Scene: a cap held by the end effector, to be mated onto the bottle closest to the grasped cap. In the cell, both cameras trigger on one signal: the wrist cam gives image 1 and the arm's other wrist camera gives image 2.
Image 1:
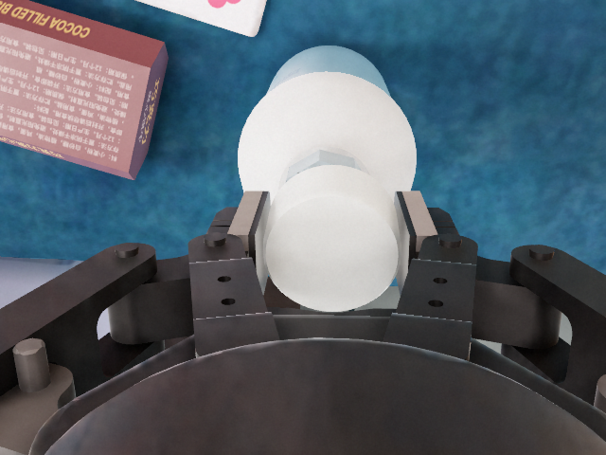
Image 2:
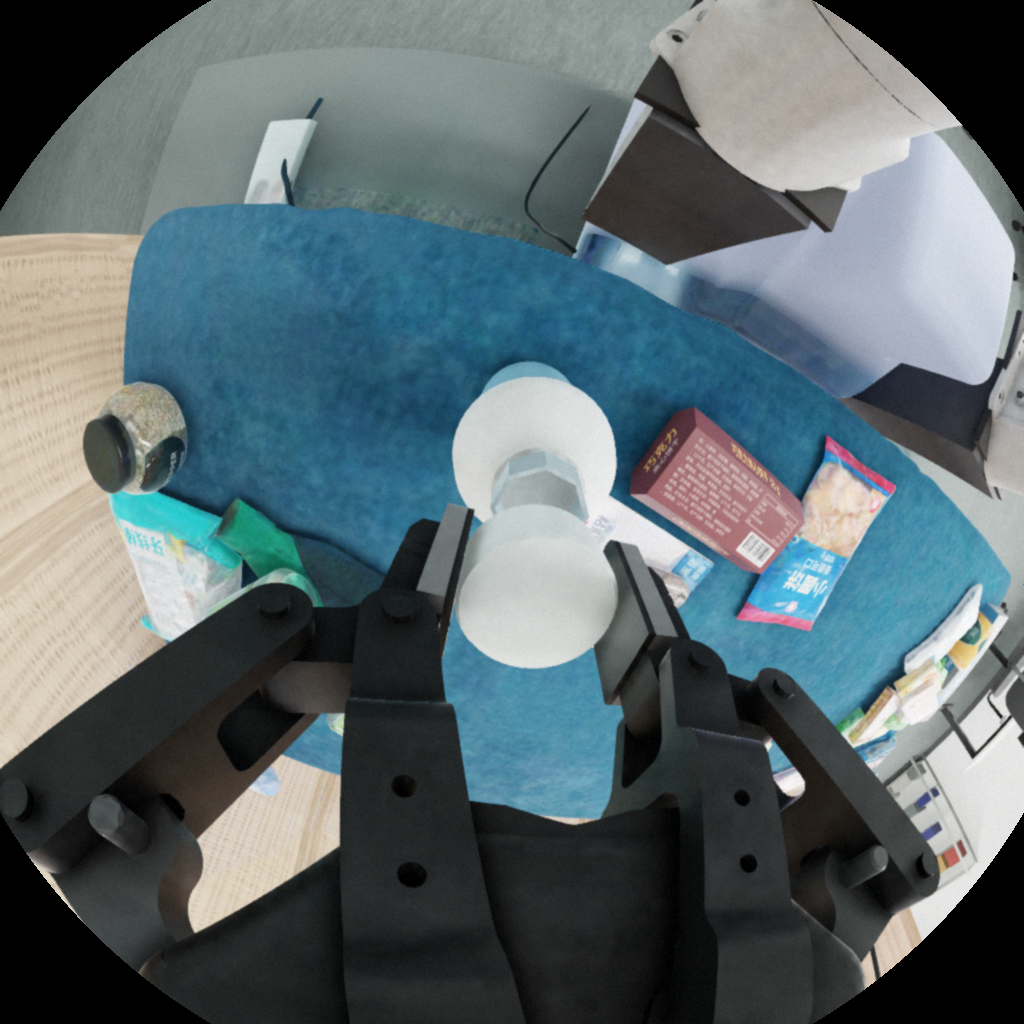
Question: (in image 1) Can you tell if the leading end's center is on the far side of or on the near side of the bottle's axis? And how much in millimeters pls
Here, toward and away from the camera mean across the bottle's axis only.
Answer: 4.0 mm to the near side

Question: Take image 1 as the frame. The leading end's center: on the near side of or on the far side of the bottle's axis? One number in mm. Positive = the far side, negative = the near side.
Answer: -4.0

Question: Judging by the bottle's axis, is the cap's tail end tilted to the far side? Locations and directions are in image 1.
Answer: yes
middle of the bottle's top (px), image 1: (325, 206)
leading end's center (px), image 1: (332, 224)
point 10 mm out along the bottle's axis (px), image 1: (325, 217)
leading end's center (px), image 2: (532, 571)
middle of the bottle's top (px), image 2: (539, 512)
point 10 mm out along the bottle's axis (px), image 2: (541, 528)
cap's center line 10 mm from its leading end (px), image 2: (535, 592)
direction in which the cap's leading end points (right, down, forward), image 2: [-0.03, -0.35, 0.93]
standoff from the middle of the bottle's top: 26.5 mm
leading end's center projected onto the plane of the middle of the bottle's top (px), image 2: (530, 522)
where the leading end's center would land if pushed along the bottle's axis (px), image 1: (332, 194)
